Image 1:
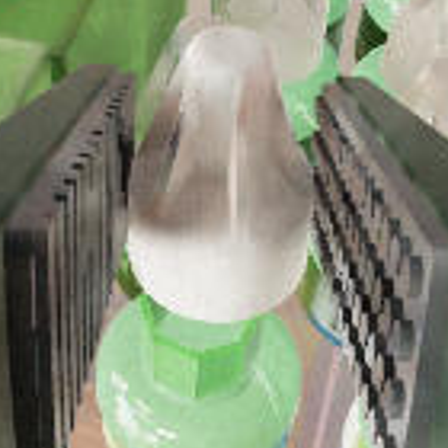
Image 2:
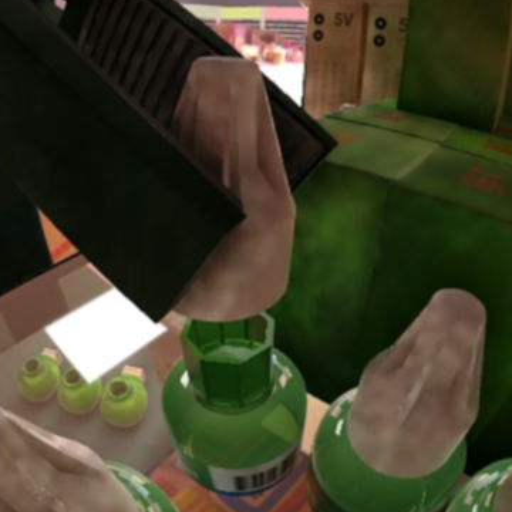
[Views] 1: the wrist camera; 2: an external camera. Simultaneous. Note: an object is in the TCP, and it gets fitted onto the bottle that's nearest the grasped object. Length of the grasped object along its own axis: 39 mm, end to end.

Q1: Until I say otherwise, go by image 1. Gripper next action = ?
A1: Swing the object's back end 3.7° toward the viewer, pivoting on its bottom. Move the object 2 mm to the left. Then push it straight on.
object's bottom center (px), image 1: [218, 248]
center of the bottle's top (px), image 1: [202, 303]
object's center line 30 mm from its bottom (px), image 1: [227, 102]
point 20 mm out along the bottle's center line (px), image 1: [205, 234]
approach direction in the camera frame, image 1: [-0.08, 0.61, 0.79]
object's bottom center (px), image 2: [218, 273]
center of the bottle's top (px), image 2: [227, 328]
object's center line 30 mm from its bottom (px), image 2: [222, 116]
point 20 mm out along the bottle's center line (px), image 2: [222, 252]
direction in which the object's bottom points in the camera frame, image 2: [-0.11, 0.84, 0.53]
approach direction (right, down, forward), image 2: [-0.04, 0.86, 0.51]
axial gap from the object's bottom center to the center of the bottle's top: 16 mm
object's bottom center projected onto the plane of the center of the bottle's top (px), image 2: [222, 333]
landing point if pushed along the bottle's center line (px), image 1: [213, 303]
